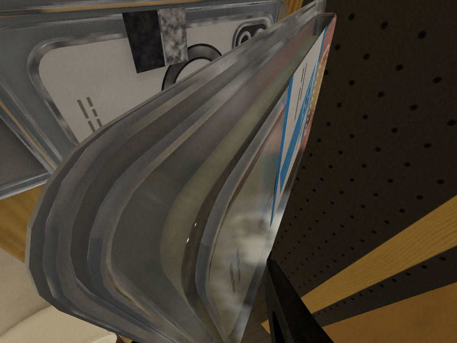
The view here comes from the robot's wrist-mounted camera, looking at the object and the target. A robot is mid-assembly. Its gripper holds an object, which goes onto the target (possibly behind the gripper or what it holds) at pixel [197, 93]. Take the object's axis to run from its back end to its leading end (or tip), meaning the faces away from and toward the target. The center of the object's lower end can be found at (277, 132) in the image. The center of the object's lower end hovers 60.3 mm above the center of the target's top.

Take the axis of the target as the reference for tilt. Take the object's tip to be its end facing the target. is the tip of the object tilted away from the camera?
no
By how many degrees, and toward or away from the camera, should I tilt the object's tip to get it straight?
9.3 degrees, away from the camera.
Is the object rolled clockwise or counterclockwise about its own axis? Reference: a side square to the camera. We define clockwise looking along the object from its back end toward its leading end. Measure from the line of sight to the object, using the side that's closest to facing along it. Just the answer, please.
Counterclockwise
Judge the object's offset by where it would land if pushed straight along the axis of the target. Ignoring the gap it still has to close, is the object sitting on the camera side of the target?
No
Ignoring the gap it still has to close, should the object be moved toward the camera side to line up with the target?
Yes
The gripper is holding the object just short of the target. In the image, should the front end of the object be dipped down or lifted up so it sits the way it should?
up
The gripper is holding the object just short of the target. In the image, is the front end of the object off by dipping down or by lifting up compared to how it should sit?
down
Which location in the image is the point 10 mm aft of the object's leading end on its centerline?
(295, 135)
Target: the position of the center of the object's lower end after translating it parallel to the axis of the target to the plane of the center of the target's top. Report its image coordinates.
(207, 89)
